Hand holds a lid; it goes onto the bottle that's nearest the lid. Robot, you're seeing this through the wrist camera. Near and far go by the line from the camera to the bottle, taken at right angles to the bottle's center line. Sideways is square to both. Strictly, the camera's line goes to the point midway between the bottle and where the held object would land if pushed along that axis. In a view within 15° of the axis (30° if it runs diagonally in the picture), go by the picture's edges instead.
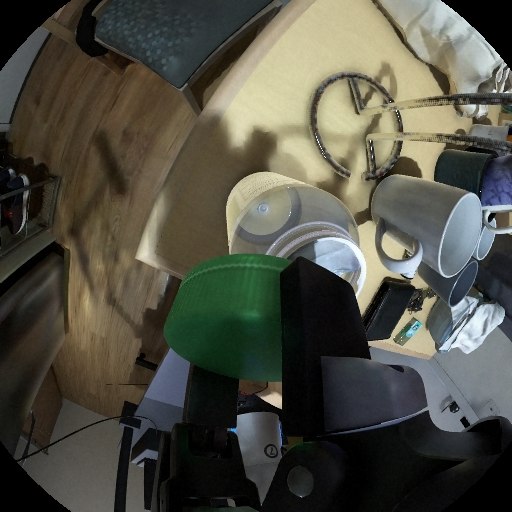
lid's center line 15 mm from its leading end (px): (252, 349)
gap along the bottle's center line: 13.2 mm

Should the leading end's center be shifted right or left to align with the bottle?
right

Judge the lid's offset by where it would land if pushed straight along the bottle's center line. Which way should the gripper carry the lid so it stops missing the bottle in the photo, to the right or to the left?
It should carry it to the right.

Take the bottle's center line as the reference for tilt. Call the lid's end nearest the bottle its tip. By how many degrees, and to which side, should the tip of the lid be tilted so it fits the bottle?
20° to the left

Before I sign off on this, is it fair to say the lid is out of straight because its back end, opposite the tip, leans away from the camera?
Yes
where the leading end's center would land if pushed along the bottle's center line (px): (252, 291)
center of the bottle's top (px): (322, 287)
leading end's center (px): (257, 312)
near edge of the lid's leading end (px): (211, 257)
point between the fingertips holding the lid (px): (255, 312)
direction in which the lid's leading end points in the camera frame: [0.11, -0.68, 0.73]
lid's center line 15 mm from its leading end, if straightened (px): (264, 342)

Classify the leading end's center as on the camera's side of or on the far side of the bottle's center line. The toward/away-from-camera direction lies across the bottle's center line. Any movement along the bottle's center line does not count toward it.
camera's side

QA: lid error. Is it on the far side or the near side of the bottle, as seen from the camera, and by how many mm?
Near side, 14.8 mm
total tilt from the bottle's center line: 22 degrees
